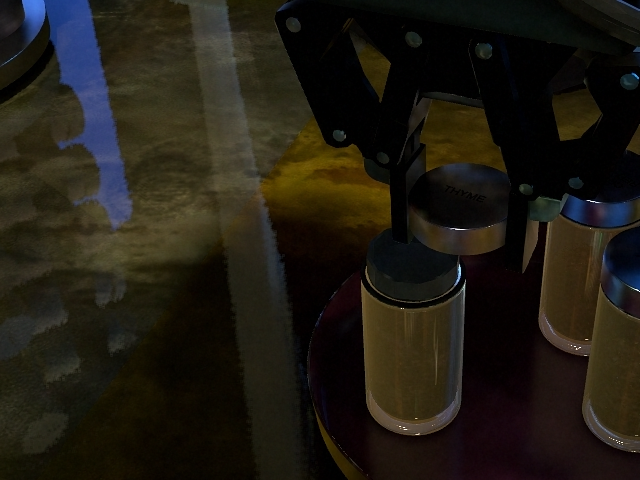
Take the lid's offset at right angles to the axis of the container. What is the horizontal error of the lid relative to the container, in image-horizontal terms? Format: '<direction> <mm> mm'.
right 20 mm
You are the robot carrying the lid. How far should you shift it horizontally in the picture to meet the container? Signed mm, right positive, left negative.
-20 mm
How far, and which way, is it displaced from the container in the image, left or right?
20 mm right
